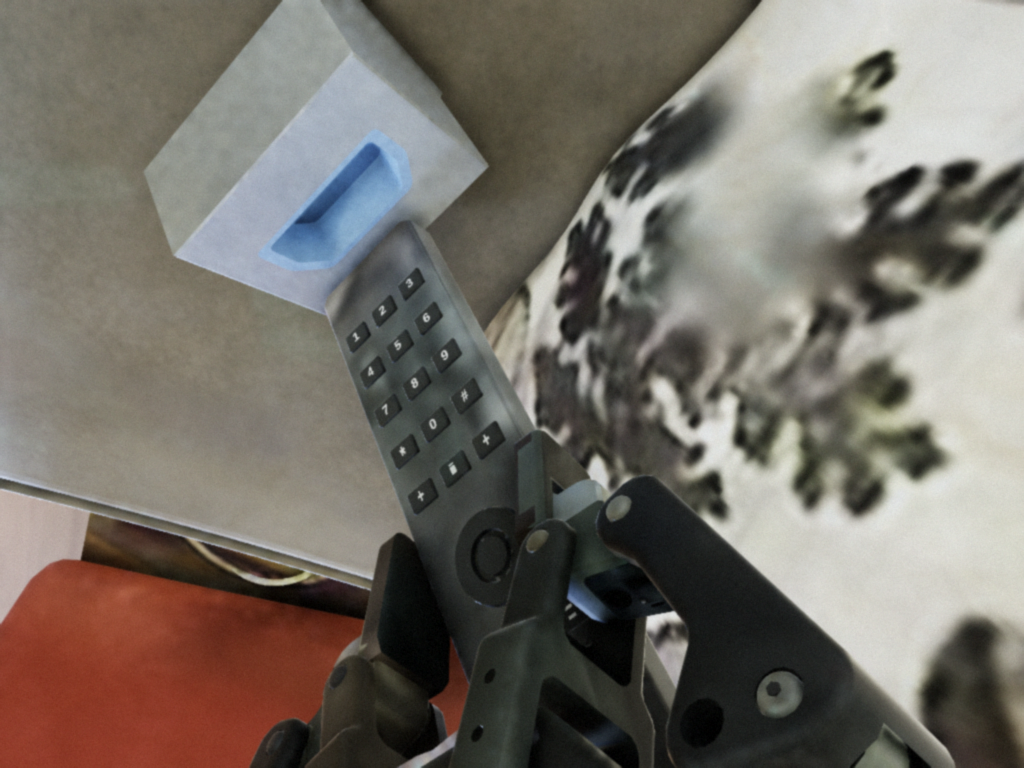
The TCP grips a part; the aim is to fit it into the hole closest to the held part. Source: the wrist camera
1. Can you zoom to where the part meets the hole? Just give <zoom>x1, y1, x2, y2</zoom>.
<zoom>90, 50, 700, 660</zoom>
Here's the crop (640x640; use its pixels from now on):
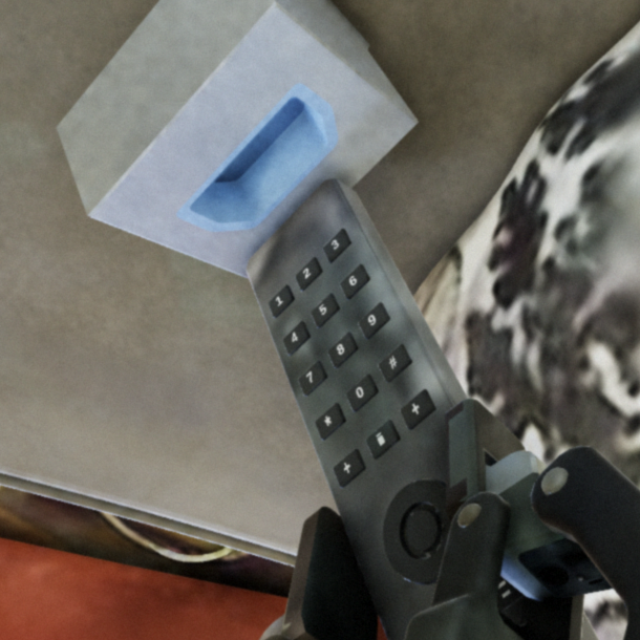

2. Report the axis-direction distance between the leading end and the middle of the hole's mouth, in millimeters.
2 mm

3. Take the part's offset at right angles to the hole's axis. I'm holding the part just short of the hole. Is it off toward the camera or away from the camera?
It's off away from the camera.

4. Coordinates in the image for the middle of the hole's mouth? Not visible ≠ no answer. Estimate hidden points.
x=266, y=169

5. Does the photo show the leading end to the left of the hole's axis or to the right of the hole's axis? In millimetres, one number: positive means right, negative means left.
+2

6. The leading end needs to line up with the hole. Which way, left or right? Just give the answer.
left

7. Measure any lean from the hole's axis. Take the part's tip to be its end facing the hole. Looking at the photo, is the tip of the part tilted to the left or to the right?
To the right.

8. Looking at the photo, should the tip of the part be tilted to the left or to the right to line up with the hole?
To the left.

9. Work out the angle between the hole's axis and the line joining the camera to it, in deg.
44.4 degrees

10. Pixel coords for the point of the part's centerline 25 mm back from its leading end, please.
x=333, y=285

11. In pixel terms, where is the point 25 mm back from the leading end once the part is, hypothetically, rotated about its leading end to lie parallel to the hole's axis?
x=337, y=288

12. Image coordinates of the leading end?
x=307, y=233

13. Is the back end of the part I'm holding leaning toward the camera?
Yes.

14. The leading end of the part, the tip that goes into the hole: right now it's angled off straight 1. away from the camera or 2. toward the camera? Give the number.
1

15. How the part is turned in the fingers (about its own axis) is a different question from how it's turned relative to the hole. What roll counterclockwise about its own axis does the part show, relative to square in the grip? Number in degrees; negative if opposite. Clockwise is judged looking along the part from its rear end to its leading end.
+1.3

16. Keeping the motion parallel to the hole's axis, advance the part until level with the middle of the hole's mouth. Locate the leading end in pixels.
x=305, y=228
